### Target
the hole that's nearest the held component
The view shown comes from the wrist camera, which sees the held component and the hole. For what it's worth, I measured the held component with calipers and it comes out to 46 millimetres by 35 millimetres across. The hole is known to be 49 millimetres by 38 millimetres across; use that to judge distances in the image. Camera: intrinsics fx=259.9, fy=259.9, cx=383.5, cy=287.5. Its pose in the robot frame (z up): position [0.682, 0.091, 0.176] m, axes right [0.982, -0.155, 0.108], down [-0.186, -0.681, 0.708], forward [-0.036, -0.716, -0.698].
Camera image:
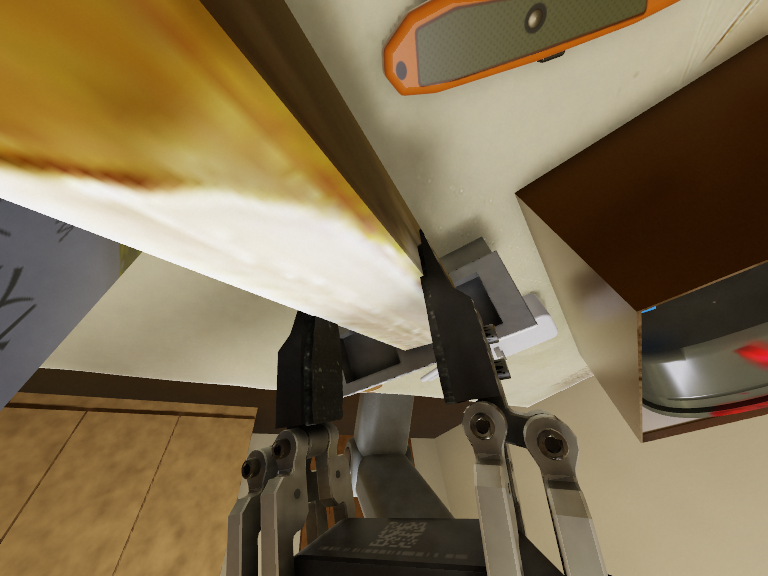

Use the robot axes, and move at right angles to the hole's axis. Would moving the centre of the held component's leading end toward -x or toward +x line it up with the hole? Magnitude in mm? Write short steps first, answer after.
Move to the right ≈ 16.9 mm, along [0.92, 0.22, 0.32]
Move toward the bottom of the picture ≈ -4.0 mm, along [-0.17, -0.50, 0.85]
x: 16.9 × 0.92 + -4.0 × -0.17 = 16.2 mm
=> 16.2 mm +x

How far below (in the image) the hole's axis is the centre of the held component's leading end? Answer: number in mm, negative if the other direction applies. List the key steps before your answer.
Leading end at (429, 317), hole at (454, 311)
Gap along the axis ≈ 3.8 mm
Pushed straight in, it lands at (431, 318)
Its miss has a component of 5.6 px toward the bottom of the picture
Scale that way ≈ 1.42 px/mm
Offset = 5.6 / 1.42 = 3.9 mm
=> 3.9

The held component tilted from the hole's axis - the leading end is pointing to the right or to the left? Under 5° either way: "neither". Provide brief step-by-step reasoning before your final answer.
Leading end at (429, 317)
50 mm back along its center line: (403, 295)
If it were straight, that would be at (404, 307)
The difference has a component of 1.3 px to the left
At about 1.75 px/mm, that's 1.3 / 1.75 = 0.7 mm
Its rear end leans asin(0.7 / 50) = 1° that way, so its leading end points to the right
=> neither

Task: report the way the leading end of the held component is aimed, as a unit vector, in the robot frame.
[0.34, -0.90, -0.29]

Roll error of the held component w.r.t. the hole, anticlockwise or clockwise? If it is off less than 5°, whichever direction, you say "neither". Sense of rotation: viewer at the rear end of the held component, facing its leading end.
Clockwise

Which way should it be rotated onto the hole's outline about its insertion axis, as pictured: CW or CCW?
CCW

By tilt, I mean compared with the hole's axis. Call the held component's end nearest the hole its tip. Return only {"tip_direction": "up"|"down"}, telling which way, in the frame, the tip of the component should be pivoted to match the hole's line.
{"tip_direction": "up"}

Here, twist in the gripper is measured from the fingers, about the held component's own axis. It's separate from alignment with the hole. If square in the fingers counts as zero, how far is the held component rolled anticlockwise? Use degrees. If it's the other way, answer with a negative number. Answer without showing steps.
2

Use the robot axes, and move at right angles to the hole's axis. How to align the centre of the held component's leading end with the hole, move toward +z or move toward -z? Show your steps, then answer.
Move to the right ≈ 16.9 mm, along [0.92, 0.22, 0.32]
Move toward the bottom of the picture ≈ -4.0 mm, along [-0.17, -0.50, 0.85]
z: 16.9 × 0.32 + -4.0 × 0.85 = 2.0 mm
=> +z

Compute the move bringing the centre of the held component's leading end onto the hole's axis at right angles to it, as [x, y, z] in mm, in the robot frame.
[16.2, 5.7, 2.0]

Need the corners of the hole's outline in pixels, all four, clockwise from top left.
(413, 301), (476, 271), (503, 323), (433, 350)

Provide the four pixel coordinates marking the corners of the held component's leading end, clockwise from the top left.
(395, 305), (454, 285), (470, 332), (404, 350)

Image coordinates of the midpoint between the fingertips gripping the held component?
(364, 252)

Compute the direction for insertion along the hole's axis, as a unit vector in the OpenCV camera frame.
[0.43, 0.21, 0.88]

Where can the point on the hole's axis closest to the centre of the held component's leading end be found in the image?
(453, 310)
